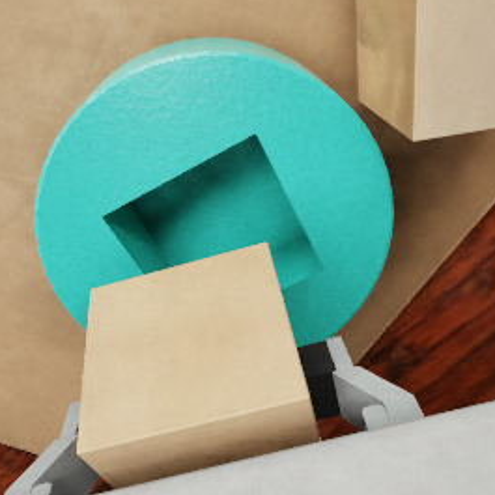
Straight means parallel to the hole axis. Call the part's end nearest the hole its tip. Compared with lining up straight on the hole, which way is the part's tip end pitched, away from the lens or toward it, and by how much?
Toward the lens, 15°
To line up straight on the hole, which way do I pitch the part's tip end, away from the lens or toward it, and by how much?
Away from the lens, 15°
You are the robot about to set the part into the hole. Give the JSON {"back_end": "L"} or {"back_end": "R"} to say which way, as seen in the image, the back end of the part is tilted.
{"back_end": "R"}
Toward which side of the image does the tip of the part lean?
Left
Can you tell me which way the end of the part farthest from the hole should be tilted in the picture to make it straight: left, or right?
Left
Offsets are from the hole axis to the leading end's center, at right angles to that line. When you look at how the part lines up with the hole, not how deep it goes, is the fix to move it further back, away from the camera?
No
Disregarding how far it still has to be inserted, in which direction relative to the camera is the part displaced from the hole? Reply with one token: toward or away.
away
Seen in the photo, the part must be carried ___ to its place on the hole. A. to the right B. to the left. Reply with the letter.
A
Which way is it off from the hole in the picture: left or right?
Left
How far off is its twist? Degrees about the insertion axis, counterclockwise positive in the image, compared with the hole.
-13
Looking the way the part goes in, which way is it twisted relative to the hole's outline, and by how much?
Clockwise, 13°
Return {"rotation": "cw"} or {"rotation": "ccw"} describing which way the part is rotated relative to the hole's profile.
{"rotation": "cw"}
